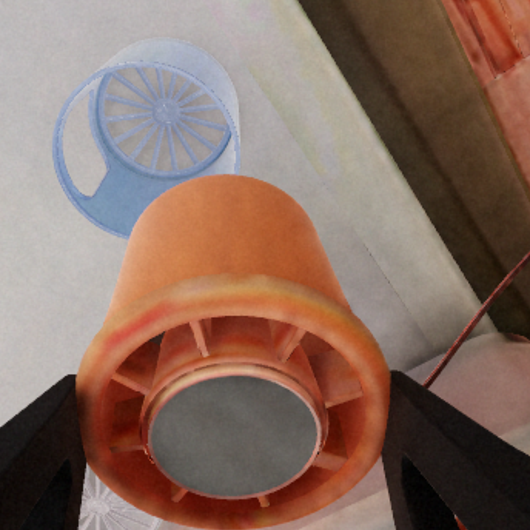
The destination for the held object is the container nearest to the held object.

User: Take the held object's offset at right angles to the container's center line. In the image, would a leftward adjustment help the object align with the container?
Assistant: Yes
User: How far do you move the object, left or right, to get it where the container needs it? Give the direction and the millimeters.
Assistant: 27 mm left
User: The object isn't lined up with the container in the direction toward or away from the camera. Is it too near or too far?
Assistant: Too far
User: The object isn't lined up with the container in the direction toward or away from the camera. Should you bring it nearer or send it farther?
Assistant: Nearer
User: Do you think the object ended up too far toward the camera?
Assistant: No
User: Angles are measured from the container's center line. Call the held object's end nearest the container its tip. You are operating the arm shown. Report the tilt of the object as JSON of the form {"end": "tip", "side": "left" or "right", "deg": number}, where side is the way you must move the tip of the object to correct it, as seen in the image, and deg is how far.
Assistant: {"end": "tip", "side": "right", "deg": 4}
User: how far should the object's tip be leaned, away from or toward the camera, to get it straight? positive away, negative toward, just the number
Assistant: +2°
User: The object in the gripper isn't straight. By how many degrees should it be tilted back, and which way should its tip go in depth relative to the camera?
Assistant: 2°, tip away from the camera
